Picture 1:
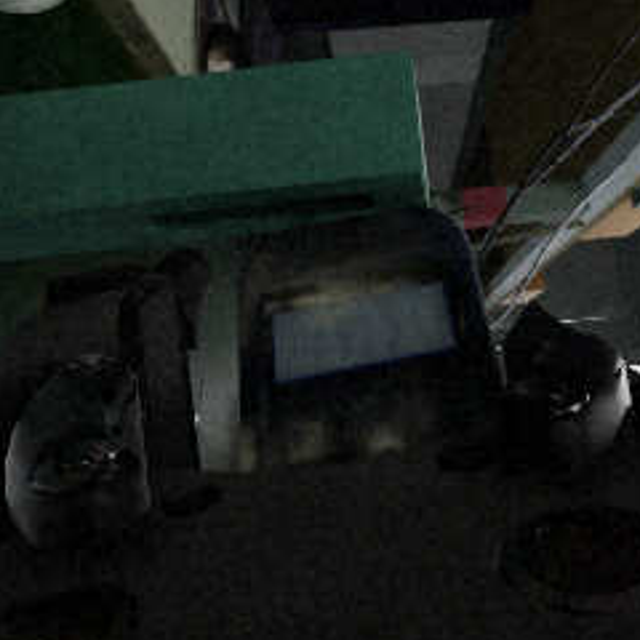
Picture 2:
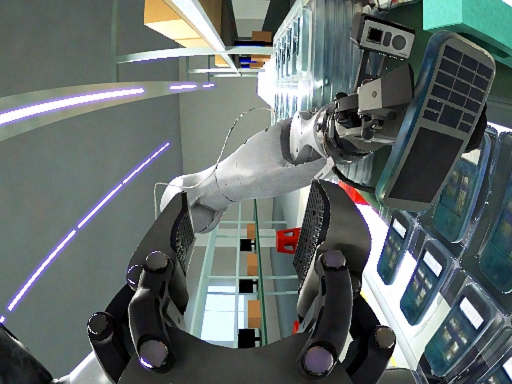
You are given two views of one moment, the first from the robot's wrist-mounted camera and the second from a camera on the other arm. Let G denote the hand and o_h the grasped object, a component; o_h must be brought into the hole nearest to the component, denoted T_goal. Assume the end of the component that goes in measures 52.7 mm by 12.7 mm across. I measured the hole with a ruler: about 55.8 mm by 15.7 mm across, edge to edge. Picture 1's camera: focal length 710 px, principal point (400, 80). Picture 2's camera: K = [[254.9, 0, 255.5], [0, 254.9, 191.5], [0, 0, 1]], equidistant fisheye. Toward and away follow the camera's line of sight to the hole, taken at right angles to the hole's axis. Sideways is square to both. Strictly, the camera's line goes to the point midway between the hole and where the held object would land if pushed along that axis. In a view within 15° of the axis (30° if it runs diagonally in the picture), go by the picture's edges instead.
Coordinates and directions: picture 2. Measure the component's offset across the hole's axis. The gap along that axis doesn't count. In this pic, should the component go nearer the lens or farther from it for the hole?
Farther
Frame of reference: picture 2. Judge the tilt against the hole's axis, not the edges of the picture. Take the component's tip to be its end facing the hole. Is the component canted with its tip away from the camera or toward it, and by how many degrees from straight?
Tip toward the camera, 6.6°
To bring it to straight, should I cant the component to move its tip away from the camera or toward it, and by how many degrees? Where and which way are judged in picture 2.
Tip away from the camera, 6.6°
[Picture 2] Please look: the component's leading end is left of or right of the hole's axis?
Left
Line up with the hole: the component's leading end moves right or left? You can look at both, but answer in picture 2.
Right
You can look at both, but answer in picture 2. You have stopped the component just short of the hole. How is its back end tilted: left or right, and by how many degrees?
Left, 13.6°
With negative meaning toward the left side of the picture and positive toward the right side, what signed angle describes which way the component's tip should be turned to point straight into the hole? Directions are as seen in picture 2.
-13.6°
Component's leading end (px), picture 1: (349, 223)
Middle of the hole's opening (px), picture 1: (256, 213)
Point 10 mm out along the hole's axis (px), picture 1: (256, 256)
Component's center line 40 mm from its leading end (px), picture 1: (371, 399)
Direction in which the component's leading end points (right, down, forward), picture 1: [-0.15, -0.76, 0.63]
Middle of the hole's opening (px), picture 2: (486, 46)
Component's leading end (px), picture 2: (469, 41)
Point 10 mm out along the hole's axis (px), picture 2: (485, 60)
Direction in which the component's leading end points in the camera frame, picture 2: [0.10, -0.77, -0.64]
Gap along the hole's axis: 3.5 mm
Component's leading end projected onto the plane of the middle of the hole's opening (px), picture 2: (469, 35)
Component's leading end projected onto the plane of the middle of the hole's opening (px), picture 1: (349, 209)
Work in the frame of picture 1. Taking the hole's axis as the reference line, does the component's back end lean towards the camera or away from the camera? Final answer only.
Towards
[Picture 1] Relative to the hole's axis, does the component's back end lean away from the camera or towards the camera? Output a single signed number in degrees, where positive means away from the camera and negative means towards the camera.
-14.9
